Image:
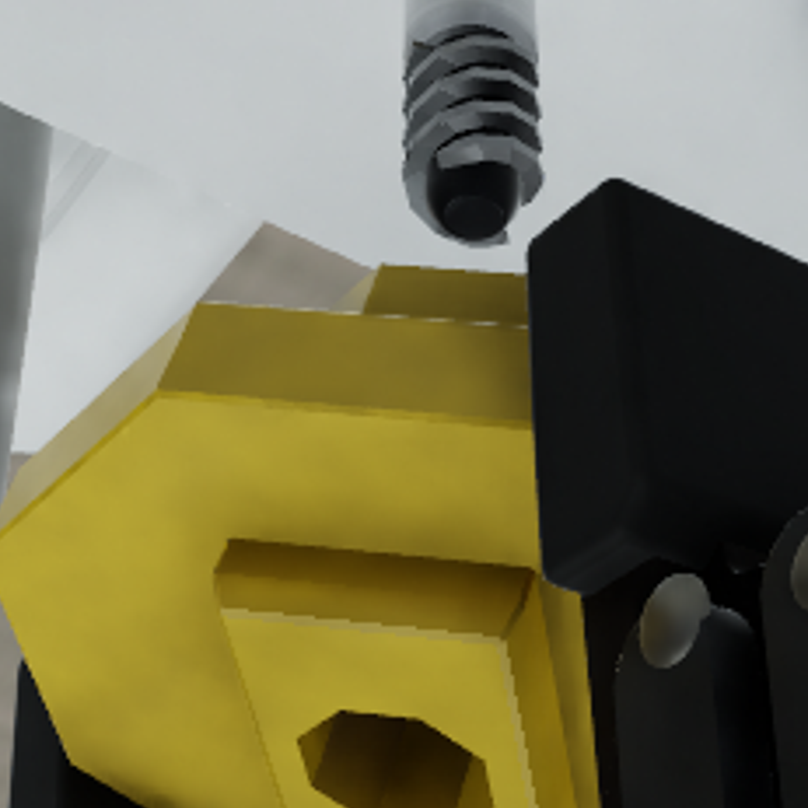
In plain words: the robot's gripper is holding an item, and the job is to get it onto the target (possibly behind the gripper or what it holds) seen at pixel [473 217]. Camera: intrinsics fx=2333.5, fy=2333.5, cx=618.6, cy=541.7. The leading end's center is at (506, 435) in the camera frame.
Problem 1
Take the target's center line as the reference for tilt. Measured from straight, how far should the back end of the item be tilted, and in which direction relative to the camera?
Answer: 4°, away from the camera
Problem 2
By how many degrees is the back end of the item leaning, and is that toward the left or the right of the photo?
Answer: 15°, toward the left.
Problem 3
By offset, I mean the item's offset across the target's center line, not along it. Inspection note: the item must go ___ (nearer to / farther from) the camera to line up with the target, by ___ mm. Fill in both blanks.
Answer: Farther from, 6 mm
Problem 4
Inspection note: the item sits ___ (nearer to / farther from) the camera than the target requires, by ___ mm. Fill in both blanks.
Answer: Nearer to, 6 mm
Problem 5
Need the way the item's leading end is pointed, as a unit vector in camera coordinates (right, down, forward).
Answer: [0.20, -0.74, 0.64]
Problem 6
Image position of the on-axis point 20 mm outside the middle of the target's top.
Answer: (477, 433)
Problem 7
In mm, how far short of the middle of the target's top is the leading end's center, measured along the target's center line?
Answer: 25 mm
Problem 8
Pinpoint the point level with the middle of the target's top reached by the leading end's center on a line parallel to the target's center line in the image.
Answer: (498, 155)
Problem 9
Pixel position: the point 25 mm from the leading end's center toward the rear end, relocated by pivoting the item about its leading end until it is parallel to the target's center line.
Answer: (516, 776)
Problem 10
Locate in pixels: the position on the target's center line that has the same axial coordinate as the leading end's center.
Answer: (479, 495)
